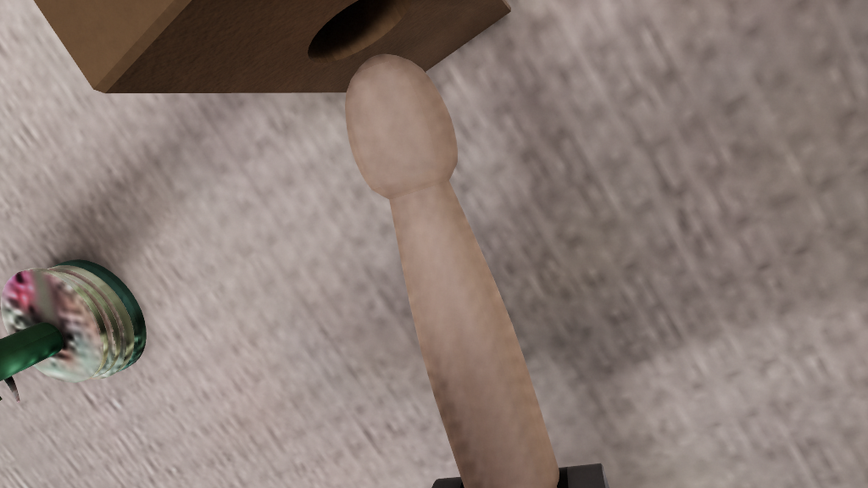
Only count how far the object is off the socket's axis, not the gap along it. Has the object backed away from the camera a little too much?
Yes
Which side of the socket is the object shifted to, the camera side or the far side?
The far side, 1.7 mm.
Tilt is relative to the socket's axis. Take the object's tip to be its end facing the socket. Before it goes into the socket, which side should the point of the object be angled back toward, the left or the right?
It should be angled back toward the left.
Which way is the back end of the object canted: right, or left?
It's canted left.
